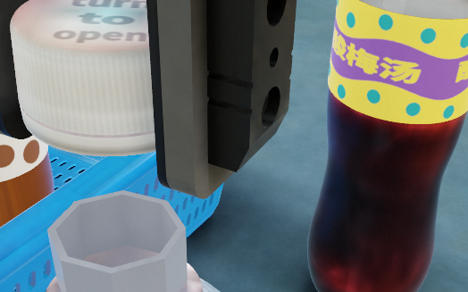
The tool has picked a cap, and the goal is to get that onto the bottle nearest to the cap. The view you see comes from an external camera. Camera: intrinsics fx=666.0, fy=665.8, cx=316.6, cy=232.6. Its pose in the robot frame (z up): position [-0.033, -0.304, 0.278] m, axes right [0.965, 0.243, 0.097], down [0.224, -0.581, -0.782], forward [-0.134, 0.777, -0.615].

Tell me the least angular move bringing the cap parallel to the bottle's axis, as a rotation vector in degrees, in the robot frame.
[-1, 1, 0]

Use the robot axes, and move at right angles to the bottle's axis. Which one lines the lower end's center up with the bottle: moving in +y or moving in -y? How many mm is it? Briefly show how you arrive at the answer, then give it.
Move right ≈ -2.6 mm, along [0.86, 0.50, 0.00]
Move away from the camera ≈ -0.7 mm, along [-0.50, 0.86, 0.00]
y: -2.6 × 0.5 + -0.7 × 0.86 = -1.9 mm
Answer: 1.9 mm -y

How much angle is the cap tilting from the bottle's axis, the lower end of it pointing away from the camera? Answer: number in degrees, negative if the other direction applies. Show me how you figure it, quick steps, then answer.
If it were straight, the cap would be seen about 62° from end-on
It's seen about 62° from end-on
Its back end leans 62 - 62 = 0°
Answer: 0

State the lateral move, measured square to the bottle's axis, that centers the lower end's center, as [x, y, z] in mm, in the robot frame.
[-1.9, -1.9, 0.0]

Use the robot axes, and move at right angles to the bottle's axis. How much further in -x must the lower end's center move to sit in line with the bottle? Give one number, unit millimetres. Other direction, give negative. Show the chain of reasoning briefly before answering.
Move right ≈ -2.6 mm, along [0.86, 0.50, 0.00]
Move away from the camera ≈ -0.7 mm, along [-0.50, 0.86, 0.00]
x: -2.6 × 0.86 + -0.7 × -0.5 = -1.9 mm
Answer: +1.9

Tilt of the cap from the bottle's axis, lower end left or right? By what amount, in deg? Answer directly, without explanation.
1° right

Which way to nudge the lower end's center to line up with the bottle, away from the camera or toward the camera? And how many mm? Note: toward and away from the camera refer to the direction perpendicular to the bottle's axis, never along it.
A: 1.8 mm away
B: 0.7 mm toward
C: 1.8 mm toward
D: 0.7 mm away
B

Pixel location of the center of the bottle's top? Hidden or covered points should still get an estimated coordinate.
[117, 228]

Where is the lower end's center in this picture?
[120, 109]

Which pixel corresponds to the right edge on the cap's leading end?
[211, 103]

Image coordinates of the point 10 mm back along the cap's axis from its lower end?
[113, 54]

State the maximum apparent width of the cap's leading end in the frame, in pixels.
189

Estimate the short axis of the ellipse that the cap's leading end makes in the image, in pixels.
87

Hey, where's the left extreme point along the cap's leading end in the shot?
[23, 115]

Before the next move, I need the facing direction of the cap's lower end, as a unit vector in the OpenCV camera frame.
[-0.08, 0.78, 0.62]

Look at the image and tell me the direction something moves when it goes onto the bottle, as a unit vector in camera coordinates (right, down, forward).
[-0.10, 0.78, 0.62]

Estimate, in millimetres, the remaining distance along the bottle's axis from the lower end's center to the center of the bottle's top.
25.2 mm
